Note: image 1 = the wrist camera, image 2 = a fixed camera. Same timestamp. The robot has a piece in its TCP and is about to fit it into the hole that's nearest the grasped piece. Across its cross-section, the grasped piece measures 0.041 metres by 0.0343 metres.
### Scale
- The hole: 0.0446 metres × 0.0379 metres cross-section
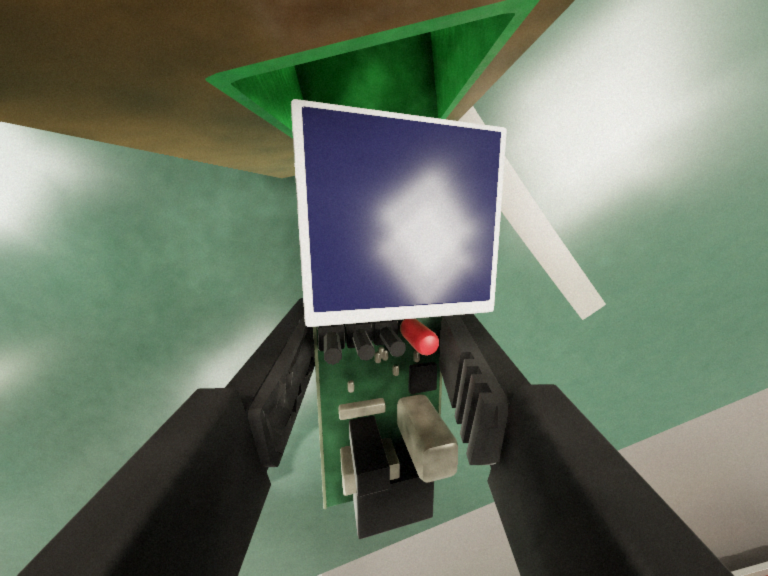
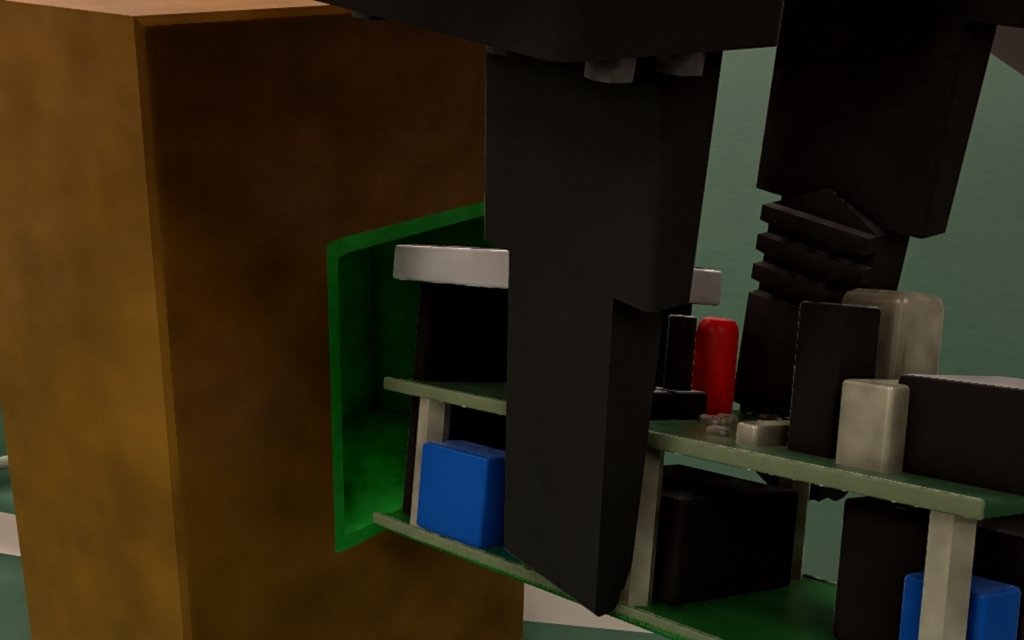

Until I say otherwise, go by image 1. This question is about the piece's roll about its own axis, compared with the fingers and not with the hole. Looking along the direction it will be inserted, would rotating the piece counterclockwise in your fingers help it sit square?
Yes

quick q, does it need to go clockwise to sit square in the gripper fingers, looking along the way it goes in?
no

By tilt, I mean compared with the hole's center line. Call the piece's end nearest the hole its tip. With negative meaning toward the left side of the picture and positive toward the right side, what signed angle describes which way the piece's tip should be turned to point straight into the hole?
-10°

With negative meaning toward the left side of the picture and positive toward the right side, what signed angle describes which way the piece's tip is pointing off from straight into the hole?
+10°

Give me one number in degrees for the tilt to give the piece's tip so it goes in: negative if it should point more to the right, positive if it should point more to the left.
+10°

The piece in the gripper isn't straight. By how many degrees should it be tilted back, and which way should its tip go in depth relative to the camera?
12°, tip toward the camera

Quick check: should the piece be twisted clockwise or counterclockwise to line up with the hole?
counterclockwise

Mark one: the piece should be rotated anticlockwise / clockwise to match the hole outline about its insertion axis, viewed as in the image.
anticlockwise

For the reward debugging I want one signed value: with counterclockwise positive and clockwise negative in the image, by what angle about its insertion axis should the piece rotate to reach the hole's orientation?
15°
